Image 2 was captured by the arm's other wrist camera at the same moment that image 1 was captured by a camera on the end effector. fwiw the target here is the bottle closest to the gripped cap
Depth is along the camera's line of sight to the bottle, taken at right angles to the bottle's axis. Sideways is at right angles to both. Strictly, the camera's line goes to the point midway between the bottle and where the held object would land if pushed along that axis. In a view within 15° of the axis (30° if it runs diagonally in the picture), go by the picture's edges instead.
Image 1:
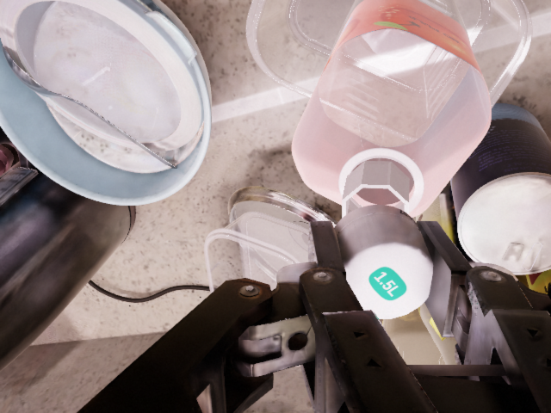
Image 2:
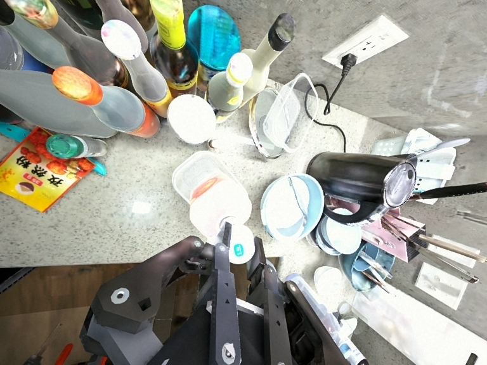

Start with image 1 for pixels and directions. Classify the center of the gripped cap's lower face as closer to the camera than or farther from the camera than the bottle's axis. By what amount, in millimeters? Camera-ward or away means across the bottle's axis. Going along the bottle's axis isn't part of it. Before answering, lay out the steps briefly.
Image 1: leading end at [374, 244], bottle at [374, 212]
Image 2: leading end at [237, 238], bottle at [233, 232]
Let g be the gap along the axis, d the offset away from image 1's camera, and s the offset to the right in image 1
s ≈ 1.0 mm
In image 1 it looks 10.6 mm out along the axis: 0.55 g + 0.83 d = 10.6
In image 2 it looks 6.5 mm out along the axis: 0.55 g - 0.51 d - 0.66 s = 6.5
Solving: g = 15.4 mm, d = 2.6 mm
=> 2.6 mm farther
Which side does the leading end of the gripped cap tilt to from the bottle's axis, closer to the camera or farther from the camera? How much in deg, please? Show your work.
Leading end at [374, 244]
20 mm back along its center line: [386, 279]
If it were straight, that would be at [370, 282]
The difference has a component of 4.3 px closer to the camera
At about 2.46 px/mm, that's 4.3 / 2.46 = 1.7 mm
Its back end leans asin(1.7 / 20) = 5° that way, so its leading end points farther from the camera
=> 5° farther
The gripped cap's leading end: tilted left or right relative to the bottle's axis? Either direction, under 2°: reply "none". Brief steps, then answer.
Leading end at [374, 244]
20 mm back along its center line: [386, 279]
If it were straight, that would be at [370, 282]
The difference has a component of 15.0 px right
At about 3.32 px/mm, that's 15.0 / 3.32 = 4.5 mm
Its back end leans asin(4.5 / 20) = 13° that way, so its leading end points left
=> left
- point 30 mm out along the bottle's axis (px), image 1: [369, 265]
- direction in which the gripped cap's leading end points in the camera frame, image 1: [0.00, -0.47, 0.88]
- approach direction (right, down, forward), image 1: [0.22, -0.54, 0.81]
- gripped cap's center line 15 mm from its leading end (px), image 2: [238, 246]
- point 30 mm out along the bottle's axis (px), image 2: [241, 248]
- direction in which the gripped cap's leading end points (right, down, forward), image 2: [-0.07, -0.17, 0.98]
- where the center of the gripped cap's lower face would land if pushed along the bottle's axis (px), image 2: [234, 230]
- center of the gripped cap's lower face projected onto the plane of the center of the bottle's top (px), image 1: [376, 218]
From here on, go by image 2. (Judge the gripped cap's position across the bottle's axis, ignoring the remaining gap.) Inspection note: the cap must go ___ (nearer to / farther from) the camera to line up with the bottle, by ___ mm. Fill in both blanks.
Farther from, 2.4 mm
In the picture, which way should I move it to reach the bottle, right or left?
left
